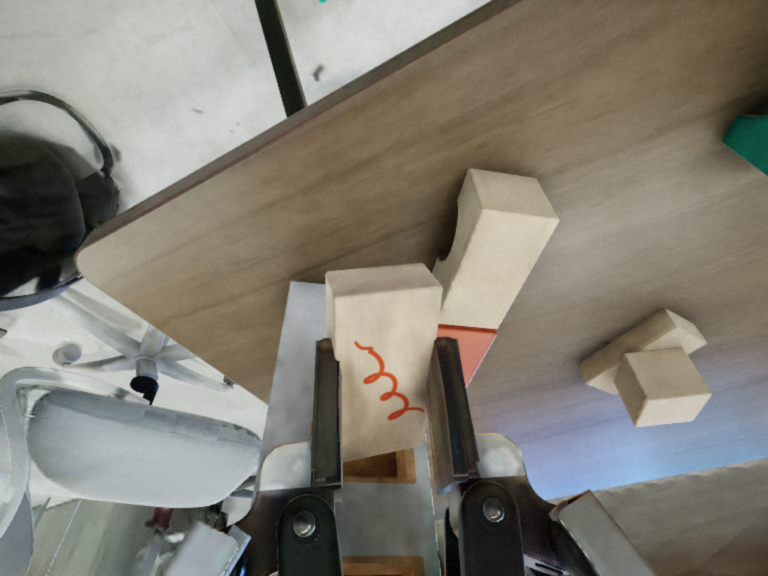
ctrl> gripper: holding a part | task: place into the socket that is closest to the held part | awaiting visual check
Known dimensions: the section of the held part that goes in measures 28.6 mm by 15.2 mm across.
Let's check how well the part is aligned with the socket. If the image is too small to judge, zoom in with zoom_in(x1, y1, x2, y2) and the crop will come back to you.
zoom_in(230, 210, 580, 560)
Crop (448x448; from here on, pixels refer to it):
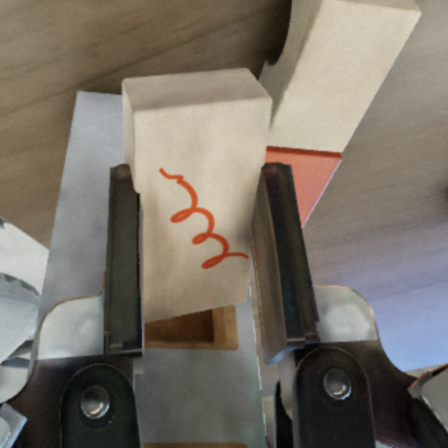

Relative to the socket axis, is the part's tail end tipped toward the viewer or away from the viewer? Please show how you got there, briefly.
Leading end at (186, 290)
50 mm back along its center line: (193, 129)
If it were straight, that would be at (225, 174)
The difference has a component of 40.3 px away from the viewer
At about 3.66 px/mm, that's 40.3 / 3.66 = 11.0 mm
Its tail end leans asin(11.0 / 50) = 13° that way, so its leading end points toward the viewer
=> away

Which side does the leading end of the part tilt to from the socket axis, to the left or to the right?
right

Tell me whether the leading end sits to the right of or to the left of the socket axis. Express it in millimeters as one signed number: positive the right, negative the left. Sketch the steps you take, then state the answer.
Leading end at (186, 290), socket at (169, 308)
Gap along the axis ≈ 12.9 mm
Pushed straight in, it lands at (179, 311)
Its miss has a component of 10.7 px to the right
Scale that way ≈ 3.6 px/mm
Offset = 10.7 / 3.6 = 3.0 mm
=> 3.0

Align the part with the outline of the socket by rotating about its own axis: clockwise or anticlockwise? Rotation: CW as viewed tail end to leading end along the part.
clockwise

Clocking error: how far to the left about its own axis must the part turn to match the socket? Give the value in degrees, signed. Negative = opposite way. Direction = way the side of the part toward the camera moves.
12

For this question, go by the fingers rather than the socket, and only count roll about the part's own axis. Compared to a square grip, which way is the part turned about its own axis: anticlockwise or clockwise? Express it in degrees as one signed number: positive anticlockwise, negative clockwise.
11

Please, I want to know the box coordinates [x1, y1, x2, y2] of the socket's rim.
[110, 276, 226, 342]

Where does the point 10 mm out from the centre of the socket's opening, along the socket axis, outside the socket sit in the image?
(174, 292)

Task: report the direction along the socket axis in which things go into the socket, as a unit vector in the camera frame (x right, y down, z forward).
[-0.16, 0.70, 0.69]

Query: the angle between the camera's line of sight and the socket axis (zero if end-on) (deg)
25 deg

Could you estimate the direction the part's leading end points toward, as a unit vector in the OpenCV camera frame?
[-0.04, 0.87, 0.49]

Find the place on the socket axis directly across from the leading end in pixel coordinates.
(175, 287)
